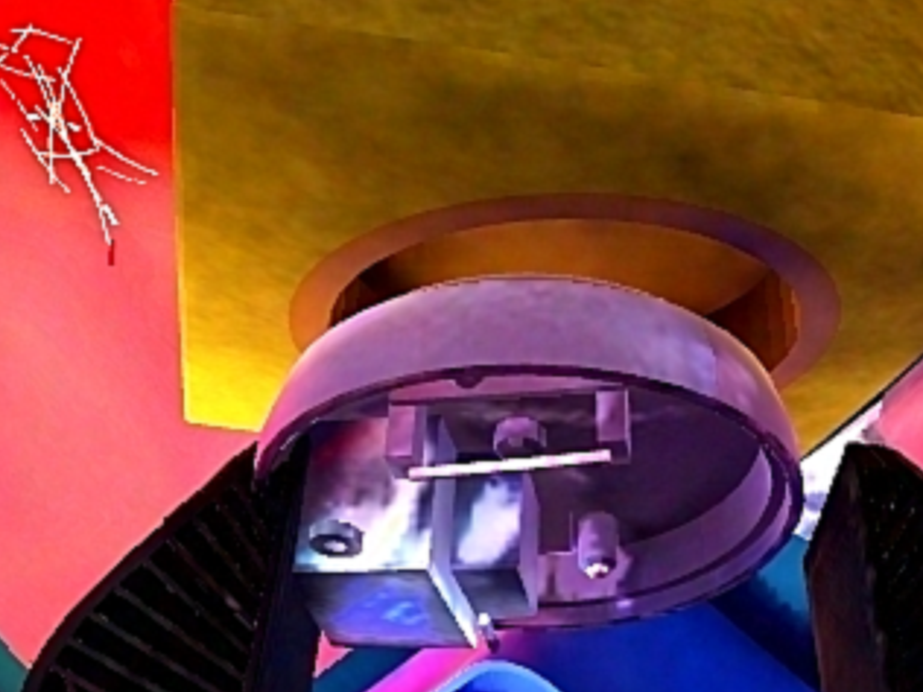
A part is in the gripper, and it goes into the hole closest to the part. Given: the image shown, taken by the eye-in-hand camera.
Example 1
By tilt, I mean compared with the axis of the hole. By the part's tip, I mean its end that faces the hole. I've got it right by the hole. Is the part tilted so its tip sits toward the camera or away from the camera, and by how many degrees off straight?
Tip away from the camera, 11°
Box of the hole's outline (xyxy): [328, 220, 800, 429]
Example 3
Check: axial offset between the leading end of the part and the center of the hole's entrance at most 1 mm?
No
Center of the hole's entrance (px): [565, 343]
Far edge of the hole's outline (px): [562, 429]
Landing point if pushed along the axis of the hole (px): [530, 307]
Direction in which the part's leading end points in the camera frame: [0.05, -0.67, 0.74]
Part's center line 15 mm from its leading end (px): [527, 516]
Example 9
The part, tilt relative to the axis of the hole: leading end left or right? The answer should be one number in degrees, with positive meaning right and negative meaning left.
1
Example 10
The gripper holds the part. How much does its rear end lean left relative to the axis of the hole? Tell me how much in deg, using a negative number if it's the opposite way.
1
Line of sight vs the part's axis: 56°
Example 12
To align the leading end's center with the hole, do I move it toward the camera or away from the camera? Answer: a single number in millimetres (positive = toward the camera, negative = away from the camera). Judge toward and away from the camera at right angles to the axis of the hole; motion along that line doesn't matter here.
-10.8
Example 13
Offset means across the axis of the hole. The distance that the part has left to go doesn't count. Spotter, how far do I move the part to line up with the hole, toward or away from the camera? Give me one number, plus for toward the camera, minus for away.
-10.8 mm
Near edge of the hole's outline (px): [567, 218]
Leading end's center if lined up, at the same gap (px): [566, 441]
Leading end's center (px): [530, 411]
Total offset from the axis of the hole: 11.7 mm
